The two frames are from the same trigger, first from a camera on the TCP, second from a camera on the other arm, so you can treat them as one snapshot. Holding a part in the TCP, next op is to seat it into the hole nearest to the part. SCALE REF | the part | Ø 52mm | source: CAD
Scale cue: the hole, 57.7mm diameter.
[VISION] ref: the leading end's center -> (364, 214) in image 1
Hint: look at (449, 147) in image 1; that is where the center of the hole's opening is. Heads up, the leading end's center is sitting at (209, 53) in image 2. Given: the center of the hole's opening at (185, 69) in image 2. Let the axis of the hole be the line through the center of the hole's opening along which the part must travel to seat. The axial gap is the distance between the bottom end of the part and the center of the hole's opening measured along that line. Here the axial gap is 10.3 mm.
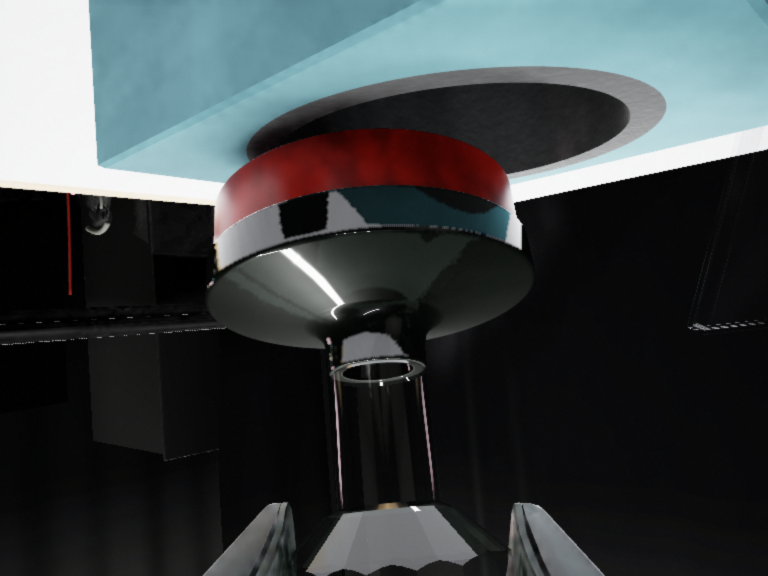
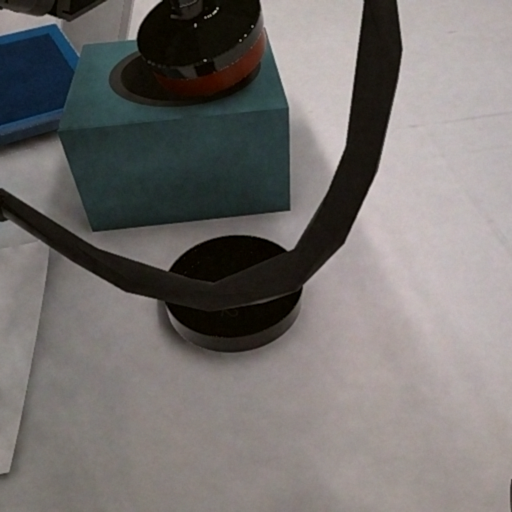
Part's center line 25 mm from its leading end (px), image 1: (376, 356)
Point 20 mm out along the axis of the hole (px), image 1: (459, 263)
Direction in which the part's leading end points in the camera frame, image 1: [-0.09, -0.93, 0.36]
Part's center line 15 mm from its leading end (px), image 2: (197, 22)
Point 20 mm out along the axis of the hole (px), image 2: (178, 23)
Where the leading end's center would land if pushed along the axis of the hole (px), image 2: (212, 76)
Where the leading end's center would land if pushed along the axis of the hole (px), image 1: (360, 155)
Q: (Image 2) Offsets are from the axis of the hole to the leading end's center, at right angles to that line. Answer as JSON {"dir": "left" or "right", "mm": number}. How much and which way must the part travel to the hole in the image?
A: {"dir": "left", "mm": 11.4}
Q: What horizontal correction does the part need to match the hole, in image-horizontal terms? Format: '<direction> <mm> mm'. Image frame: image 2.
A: left 11.4 mm
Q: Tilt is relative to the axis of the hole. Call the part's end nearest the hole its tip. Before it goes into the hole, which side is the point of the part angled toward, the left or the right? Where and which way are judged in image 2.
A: It's angled toward the right.
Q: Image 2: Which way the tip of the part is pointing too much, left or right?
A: It points too much to the right.
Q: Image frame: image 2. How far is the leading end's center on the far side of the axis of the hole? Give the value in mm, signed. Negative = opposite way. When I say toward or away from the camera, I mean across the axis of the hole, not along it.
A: -10.3
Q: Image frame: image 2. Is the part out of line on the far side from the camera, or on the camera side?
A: On the camera side, 10.3 mm.
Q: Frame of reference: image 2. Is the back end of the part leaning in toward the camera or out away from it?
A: toward
